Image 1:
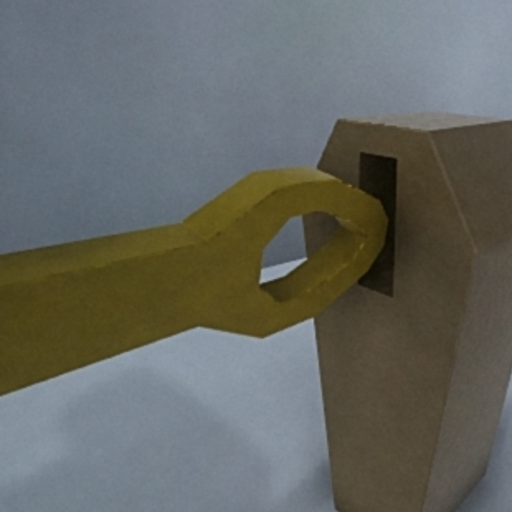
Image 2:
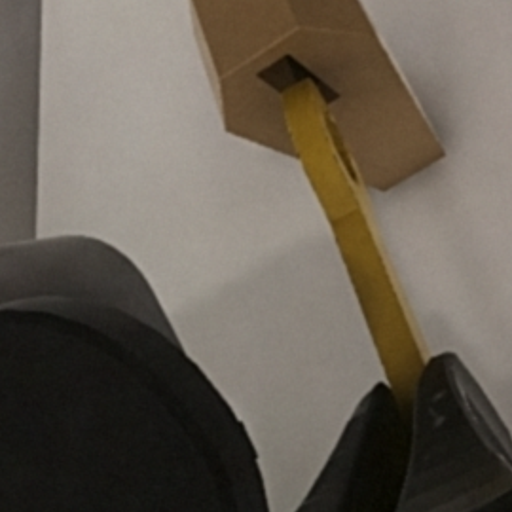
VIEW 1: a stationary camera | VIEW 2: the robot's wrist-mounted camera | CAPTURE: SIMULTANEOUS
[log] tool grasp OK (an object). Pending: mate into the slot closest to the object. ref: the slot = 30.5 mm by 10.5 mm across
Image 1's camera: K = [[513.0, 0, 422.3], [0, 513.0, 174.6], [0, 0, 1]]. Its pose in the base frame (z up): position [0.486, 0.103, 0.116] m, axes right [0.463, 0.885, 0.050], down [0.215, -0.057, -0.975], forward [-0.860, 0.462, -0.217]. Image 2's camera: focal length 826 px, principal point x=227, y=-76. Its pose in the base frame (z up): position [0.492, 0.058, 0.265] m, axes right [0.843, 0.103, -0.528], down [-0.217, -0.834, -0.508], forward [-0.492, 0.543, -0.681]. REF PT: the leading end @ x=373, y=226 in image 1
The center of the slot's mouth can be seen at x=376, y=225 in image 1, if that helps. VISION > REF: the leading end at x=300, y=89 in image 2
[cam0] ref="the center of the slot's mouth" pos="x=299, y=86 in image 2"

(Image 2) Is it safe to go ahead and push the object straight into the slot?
Not yet. Swing the object's back end 3° away from the camera, pivoting on its leading end. Turn it 9° counterclockwise, as seen from its back end. Then guide it straight in.
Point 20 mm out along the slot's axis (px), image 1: x=303, y=249
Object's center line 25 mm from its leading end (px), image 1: x=276, y=251
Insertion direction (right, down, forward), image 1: [0.60, -0.14, 0.79]
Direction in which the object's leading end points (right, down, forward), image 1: [0.60, -0.10, 0.80]
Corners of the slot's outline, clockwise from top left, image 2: x=254, y=74, x=287, y=53, x=341, y=96, x=310, y=115
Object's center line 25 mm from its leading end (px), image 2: x=331, y=168
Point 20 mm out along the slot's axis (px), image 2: x=326, y=149
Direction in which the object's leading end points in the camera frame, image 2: [-0.24, -0.64, 0.73]
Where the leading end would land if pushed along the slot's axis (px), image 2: x=299, y=86
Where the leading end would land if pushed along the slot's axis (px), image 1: x=375, y=225
